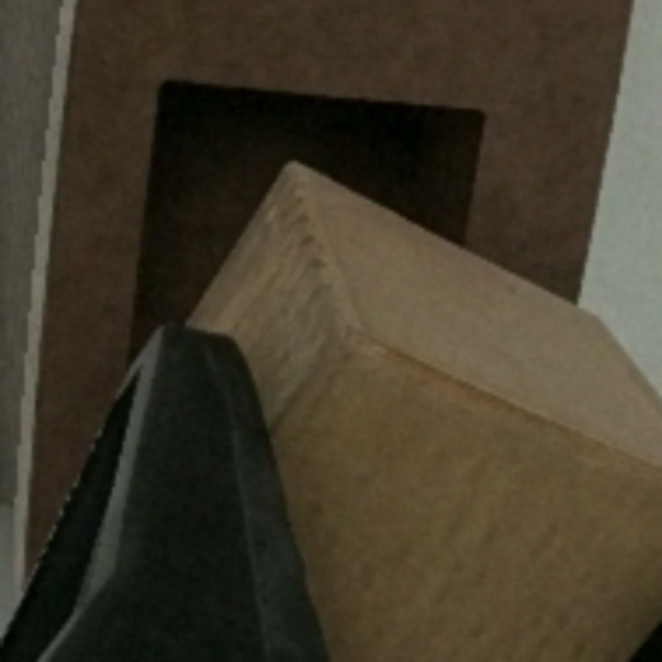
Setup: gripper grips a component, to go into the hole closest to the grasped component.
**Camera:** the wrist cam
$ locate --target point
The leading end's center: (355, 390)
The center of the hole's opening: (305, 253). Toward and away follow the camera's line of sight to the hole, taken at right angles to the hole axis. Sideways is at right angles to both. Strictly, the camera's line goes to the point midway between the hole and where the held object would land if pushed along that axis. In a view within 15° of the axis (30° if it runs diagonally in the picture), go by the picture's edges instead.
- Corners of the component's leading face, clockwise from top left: (289, 155), (602, 316), (411, 582), (102, 452)
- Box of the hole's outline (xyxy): [124, 79, 487, 402]
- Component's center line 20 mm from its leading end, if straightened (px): (425, 515)
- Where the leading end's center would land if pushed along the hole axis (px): (299, 287)
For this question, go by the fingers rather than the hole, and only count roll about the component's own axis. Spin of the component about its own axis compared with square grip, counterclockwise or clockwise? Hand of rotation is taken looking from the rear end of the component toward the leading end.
Clockwise
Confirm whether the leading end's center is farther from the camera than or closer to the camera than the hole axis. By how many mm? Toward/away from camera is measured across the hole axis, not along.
2.9 mm farther
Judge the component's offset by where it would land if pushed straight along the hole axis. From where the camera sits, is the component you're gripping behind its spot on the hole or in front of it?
Behind
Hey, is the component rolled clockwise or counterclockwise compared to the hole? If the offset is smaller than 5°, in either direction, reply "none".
Clockwise
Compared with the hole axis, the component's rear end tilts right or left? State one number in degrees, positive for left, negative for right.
6
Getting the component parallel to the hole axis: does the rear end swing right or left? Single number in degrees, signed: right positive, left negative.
6
